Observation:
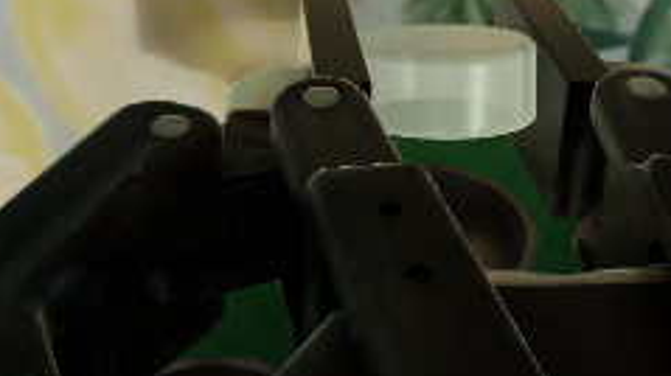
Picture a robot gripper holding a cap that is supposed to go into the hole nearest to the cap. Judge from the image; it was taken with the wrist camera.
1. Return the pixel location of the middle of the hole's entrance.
[429, 226]
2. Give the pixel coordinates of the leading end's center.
[440, 116]
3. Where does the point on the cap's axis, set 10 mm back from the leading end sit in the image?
[440, 50]
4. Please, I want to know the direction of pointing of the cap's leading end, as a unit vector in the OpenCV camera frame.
[0.03, 0.99, 0.11]
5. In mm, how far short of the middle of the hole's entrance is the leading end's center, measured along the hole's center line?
23.3 mm
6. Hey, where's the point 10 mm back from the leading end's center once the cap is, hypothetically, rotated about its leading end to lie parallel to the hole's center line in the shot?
[444, 59]
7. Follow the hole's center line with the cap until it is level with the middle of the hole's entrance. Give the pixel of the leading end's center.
[432, 238]
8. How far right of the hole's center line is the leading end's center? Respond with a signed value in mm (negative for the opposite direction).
0.6
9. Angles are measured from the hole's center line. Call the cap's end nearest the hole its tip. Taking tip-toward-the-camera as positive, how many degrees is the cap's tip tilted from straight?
19.8 degrees
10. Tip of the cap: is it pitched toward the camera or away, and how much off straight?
Toward, 19.8°
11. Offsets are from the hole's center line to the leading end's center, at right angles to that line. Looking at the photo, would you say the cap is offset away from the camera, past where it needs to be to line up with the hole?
No
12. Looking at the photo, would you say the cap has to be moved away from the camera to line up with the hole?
Yes
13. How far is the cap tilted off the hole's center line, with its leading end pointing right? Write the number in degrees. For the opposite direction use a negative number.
3.9
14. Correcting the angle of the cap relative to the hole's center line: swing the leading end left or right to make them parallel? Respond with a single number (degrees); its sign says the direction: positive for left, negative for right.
3.9
